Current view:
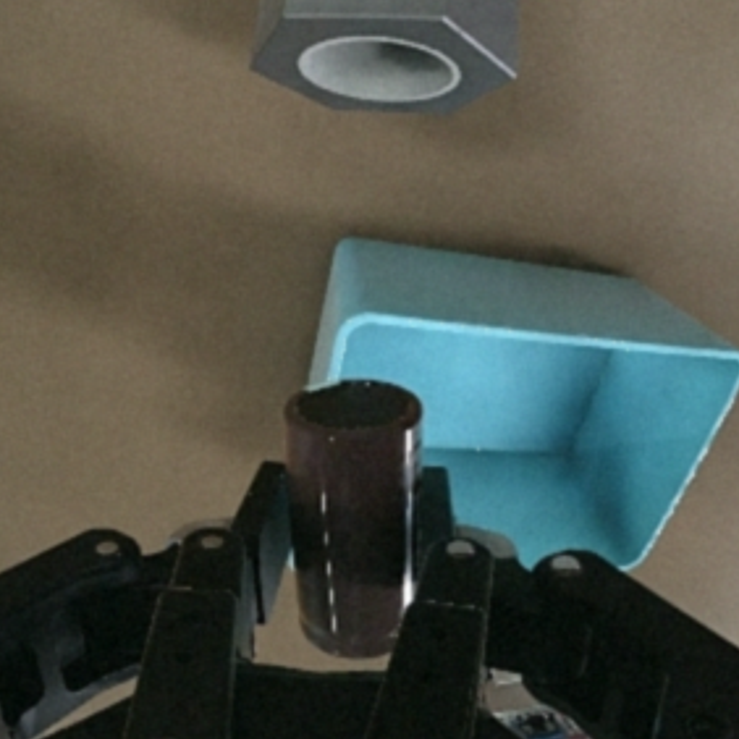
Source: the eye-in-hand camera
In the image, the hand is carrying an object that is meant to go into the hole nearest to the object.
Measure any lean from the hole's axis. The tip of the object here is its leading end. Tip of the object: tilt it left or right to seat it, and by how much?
Right by 4.9°
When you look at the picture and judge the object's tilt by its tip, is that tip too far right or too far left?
The tip is too far left.
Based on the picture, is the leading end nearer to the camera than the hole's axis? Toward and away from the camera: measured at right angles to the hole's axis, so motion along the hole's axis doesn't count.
No
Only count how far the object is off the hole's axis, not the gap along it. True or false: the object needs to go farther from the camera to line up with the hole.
False
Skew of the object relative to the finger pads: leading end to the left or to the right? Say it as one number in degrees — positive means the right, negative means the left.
-1.0
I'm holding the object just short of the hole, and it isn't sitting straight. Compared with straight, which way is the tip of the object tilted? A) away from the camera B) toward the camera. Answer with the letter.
B
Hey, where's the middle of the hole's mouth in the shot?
(379, 72)
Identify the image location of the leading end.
(352, 403)
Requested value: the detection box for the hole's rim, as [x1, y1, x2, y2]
[305, 40, 453, 98]
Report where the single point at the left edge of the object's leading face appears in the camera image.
(282, 403)
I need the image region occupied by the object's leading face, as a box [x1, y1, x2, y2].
[281, 376, 423, 435]
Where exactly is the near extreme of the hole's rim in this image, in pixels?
(381, 40)
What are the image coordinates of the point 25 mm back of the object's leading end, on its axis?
(355, 504)
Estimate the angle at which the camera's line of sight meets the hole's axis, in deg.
67.1°
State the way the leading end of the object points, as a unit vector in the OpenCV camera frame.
[0.01, -0.98, -0.22]
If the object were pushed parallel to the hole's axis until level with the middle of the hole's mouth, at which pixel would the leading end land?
(379, 80)
